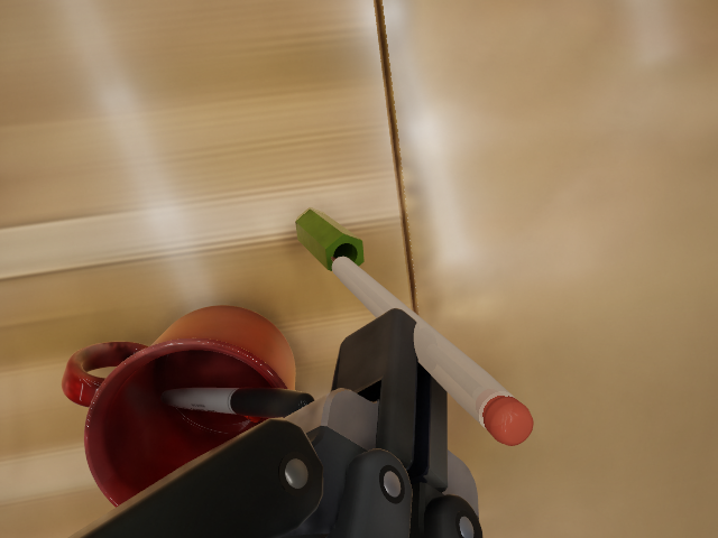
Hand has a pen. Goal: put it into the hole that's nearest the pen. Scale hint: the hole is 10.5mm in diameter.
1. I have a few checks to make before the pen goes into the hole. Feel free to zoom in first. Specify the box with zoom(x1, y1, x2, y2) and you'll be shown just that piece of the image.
zoom(280, 210, 400, 330)
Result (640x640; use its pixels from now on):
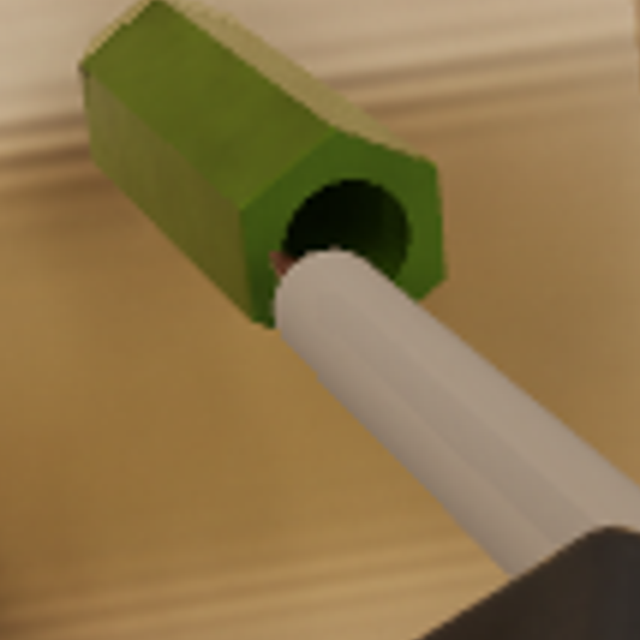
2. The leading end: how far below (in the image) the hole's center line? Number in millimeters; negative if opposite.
-1.0
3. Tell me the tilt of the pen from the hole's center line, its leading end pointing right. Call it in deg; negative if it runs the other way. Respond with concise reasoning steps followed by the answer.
Leading end at (274, 254)
50 mm back along its center line: (485, 450)
If it were straight, that would be at (563, 521)
The difference has a component of 76.9 px left
At about 16.05 px/mm, that's 76.9 / 16.05 = 4.8 mm
Its tail end leans asin(4.8 / 50) = 6° that way, so its leading end points right
=> 6
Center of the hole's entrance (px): (346, 244)
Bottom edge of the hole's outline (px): (347, 308)
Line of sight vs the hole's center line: 28°
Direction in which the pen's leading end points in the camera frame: [-0.29, -0.25, 0.92]
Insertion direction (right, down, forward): [-0.39, -0.33, 0.86]
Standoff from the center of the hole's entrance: 2.6 mm
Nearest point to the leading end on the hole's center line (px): (359, 255)
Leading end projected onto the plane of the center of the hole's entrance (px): (262, 244)
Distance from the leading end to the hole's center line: 6.9 mm
